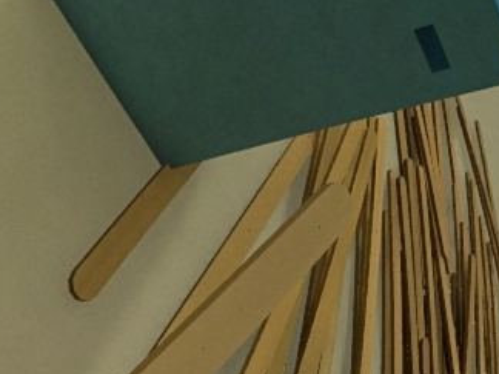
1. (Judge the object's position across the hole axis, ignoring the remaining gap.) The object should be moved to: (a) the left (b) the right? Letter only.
b
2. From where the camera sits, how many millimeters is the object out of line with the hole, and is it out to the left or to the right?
4.8 mm, to the left
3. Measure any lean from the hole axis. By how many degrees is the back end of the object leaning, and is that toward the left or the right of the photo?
14.2°, toward the left.
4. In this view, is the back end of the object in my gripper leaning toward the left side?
Yes
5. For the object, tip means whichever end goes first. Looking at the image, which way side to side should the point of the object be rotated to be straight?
Left
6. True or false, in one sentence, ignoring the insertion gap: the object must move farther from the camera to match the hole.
False, it must not move farther from the camera.
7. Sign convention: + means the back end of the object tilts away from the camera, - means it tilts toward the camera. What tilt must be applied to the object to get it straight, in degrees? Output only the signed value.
+2.6
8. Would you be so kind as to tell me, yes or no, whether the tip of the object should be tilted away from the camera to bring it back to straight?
No
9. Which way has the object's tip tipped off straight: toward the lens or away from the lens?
Away from the lens, by 2.6°.
